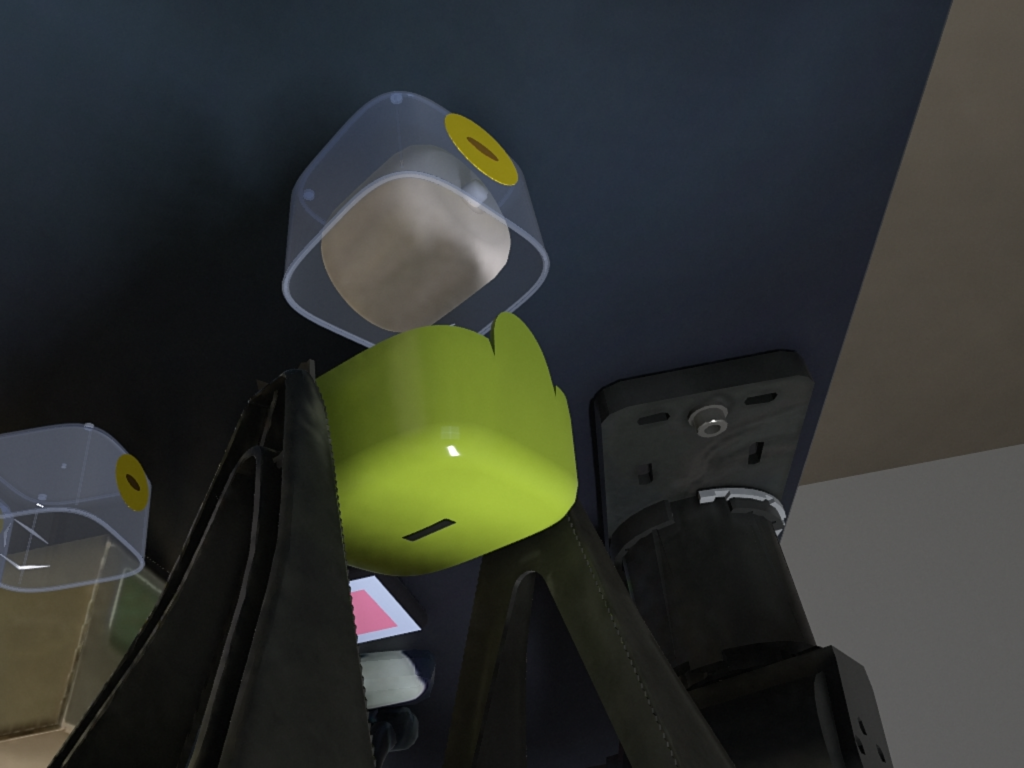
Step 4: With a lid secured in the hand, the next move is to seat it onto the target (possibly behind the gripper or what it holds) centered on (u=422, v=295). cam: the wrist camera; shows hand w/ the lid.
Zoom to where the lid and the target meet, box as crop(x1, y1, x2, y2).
crop(140, 170, 600, 630)
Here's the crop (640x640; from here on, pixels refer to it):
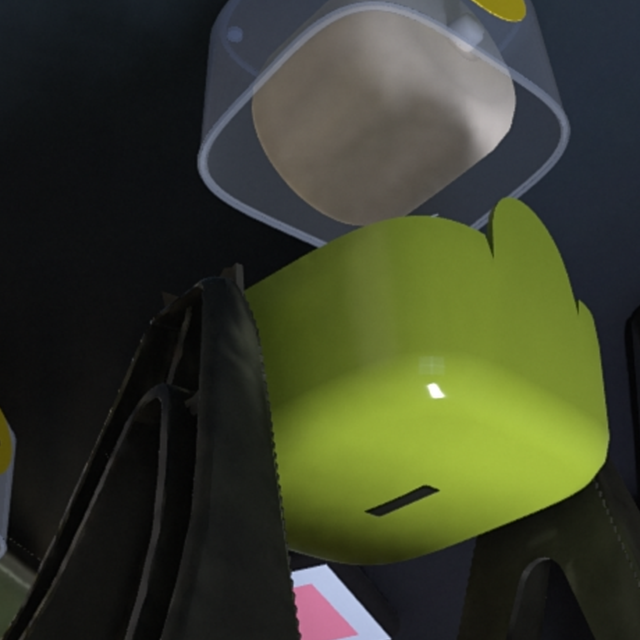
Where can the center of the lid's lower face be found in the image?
(382, 281)
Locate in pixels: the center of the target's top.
(393, 174)
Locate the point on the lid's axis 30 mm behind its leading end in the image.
(401, 495)
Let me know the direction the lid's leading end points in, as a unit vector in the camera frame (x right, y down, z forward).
[-0.14, -0.83, 0.54]
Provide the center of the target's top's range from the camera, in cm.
17.0 cm
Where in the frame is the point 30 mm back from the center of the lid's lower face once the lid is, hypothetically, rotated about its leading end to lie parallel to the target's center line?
(400, 486)
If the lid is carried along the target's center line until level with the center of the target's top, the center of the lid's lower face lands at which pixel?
(370, 144)
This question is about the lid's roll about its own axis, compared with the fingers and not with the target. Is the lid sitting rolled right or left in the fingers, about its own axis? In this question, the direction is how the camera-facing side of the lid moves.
Right
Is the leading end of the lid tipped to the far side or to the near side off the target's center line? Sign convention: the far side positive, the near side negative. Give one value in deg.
-4
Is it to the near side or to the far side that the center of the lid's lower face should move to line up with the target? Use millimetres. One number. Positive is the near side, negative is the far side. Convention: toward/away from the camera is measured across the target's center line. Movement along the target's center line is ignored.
-6.6
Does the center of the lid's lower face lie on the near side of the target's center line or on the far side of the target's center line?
Near side
